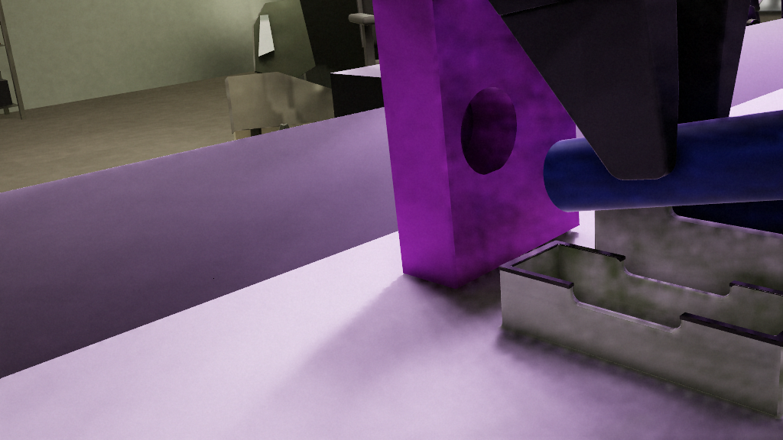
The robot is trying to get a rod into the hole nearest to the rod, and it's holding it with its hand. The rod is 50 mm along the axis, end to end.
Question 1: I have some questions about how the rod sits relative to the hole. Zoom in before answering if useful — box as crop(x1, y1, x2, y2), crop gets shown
crop(363, 0, 783, 420)
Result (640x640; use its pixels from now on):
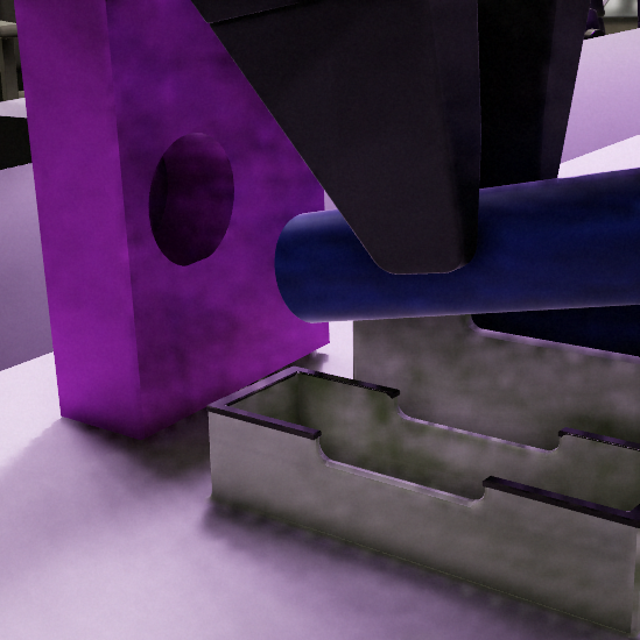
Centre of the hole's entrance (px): (193, 200)
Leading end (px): (305, 268)
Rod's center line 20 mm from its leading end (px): (436, 255)
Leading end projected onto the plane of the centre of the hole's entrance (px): (191, 251)
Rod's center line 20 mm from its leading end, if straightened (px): (439, 289)
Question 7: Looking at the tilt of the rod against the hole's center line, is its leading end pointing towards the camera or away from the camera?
Away
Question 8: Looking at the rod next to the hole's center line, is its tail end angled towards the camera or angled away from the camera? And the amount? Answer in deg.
4° towards
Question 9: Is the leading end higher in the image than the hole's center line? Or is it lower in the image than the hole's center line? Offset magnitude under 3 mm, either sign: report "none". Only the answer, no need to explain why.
Lower
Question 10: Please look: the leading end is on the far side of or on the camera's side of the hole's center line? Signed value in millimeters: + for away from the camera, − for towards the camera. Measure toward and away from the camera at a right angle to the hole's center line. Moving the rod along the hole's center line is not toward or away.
+1.3
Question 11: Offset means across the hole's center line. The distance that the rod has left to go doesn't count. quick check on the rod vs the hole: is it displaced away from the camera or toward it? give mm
away from the camera, 1.3 mm
